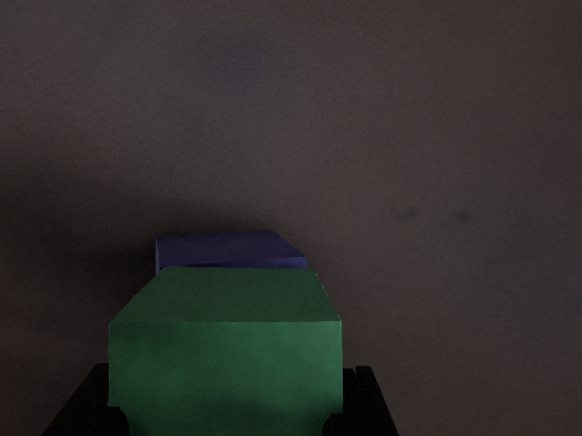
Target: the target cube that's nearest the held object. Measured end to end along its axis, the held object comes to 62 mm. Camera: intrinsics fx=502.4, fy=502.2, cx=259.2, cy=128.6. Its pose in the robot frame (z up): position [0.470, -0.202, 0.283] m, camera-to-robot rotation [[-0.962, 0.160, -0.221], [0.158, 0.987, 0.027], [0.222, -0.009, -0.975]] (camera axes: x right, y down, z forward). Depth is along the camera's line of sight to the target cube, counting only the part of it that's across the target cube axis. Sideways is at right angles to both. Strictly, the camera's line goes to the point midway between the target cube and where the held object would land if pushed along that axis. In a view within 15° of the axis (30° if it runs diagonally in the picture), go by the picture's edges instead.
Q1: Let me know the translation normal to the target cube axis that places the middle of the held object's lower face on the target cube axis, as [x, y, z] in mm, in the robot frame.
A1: [-0.5, 0.6, 0.0]
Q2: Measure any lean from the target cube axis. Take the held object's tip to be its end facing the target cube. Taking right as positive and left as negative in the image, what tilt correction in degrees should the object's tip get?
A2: -11.7°
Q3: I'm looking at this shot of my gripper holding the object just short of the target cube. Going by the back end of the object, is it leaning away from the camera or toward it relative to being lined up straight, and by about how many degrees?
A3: Toward the camera, 6.9°
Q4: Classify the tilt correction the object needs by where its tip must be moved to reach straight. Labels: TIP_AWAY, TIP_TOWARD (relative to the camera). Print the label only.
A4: TIP_TOWARD
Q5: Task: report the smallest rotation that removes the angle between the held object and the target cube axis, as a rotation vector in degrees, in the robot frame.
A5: [-4, -13, 0]
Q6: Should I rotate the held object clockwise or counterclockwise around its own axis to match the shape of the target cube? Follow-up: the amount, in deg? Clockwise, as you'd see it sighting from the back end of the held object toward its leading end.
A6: Counterclockwise, 0.3 deg
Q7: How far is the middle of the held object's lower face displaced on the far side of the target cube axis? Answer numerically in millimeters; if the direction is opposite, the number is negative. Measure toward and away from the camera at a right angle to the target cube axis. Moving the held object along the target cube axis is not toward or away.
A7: -1
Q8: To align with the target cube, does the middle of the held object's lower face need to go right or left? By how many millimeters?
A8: 0 mm
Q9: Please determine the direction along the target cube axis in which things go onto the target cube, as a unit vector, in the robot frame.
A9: [0.00, 0.00, -1.00]
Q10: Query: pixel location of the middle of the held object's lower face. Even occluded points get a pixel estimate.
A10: (238, 345)
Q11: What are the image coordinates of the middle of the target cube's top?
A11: (235, 336)
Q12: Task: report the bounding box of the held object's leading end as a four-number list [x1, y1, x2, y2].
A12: [161, 265, 315, 426]
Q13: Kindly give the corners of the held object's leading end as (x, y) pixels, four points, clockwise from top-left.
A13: (162, 265), (314, 265), (315, 426), (161, 425)
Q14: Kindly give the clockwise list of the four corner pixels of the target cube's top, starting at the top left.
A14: (158, 264), (307, 255), (308, 404), (158, 423)
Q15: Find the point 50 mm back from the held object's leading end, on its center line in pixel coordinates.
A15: (228, 417)
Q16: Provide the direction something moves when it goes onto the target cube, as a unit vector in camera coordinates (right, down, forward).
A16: [-0.22, 0.01, 0.97]
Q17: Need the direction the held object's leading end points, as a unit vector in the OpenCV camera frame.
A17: [0.01, 0.04, 1.00]
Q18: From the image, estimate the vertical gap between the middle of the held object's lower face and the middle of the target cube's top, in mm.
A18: 9 mm
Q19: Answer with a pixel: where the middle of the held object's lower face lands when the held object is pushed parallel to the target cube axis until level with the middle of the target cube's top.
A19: (234, 335)
